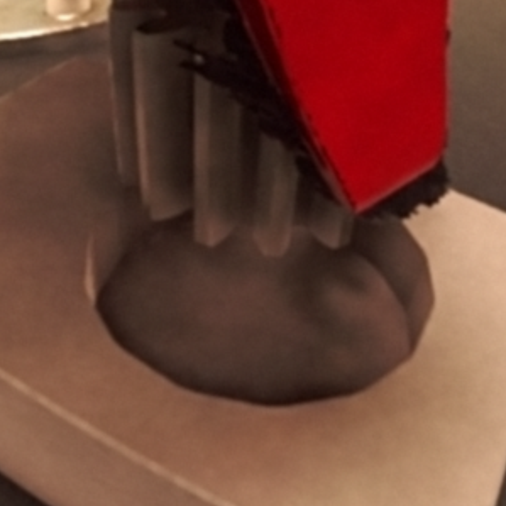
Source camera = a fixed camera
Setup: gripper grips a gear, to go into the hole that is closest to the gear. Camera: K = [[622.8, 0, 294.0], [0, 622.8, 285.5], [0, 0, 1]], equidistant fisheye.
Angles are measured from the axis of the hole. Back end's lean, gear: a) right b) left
b

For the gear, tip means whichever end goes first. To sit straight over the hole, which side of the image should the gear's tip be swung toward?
Left

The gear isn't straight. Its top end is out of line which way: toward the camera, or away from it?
toward

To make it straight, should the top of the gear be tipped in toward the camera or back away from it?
It should be tipped 1.5 degrees back away from the camera.

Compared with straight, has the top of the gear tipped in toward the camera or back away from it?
It has tipped 1.5 degrees in toward the camera.

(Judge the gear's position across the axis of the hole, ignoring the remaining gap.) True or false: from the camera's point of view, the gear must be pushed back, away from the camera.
False

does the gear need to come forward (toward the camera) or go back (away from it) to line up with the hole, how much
forward, 19 mm
